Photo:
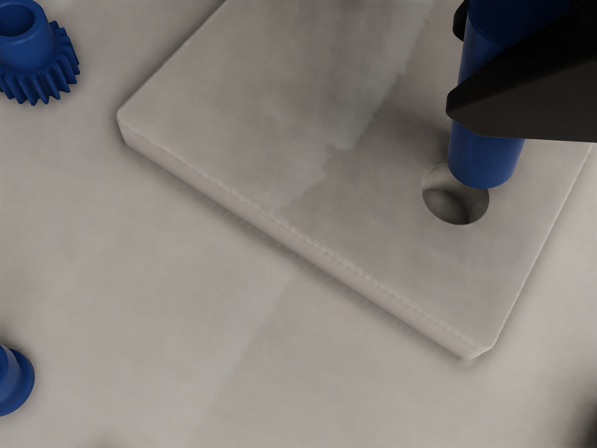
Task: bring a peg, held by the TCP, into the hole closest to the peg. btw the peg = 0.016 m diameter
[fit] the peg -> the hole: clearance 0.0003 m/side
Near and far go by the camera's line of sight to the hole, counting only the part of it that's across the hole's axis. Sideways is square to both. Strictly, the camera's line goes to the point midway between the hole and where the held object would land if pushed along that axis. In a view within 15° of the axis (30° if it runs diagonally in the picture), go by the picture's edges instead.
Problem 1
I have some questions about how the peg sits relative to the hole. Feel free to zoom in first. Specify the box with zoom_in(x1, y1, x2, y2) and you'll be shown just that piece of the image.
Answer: zoom_in(247, 10, 597, 360)
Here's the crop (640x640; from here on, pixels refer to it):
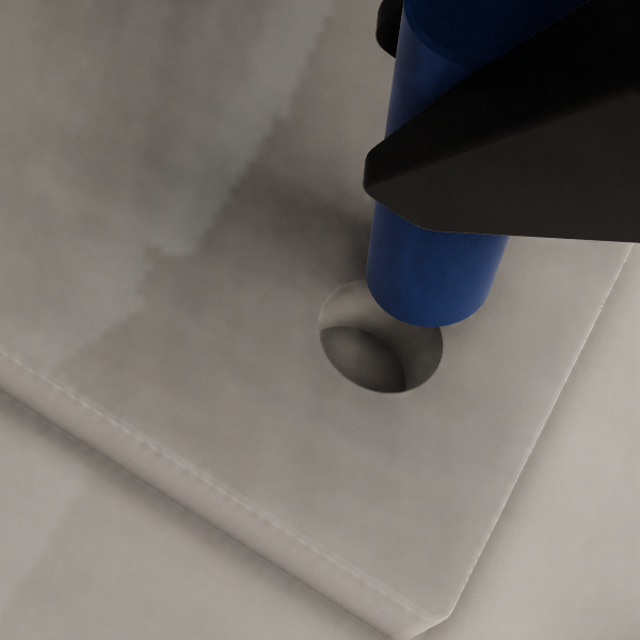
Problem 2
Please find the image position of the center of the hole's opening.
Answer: (381, 334)
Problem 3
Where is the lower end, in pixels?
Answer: (428, 274)
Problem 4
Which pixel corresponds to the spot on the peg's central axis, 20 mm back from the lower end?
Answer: (450, 186)
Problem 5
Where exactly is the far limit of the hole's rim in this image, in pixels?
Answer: (412, 292)
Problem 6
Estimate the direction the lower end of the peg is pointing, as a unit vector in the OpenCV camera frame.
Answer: [0.16, 0.41, 0.90]
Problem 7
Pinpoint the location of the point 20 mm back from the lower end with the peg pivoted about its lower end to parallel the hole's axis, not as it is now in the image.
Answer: (494, 185)
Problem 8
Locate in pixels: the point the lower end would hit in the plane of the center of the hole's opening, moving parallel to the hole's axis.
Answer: (410, 298)
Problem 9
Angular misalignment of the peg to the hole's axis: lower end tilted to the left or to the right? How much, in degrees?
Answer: right, 11°
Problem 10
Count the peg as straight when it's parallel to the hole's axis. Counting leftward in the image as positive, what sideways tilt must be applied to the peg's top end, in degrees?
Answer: -11°
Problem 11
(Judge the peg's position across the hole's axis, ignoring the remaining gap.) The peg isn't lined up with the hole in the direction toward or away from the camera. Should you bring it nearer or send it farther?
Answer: Nearer
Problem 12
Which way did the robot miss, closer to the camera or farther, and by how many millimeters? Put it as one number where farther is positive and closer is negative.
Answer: +8 mm
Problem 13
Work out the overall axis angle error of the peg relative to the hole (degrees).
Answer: 14°
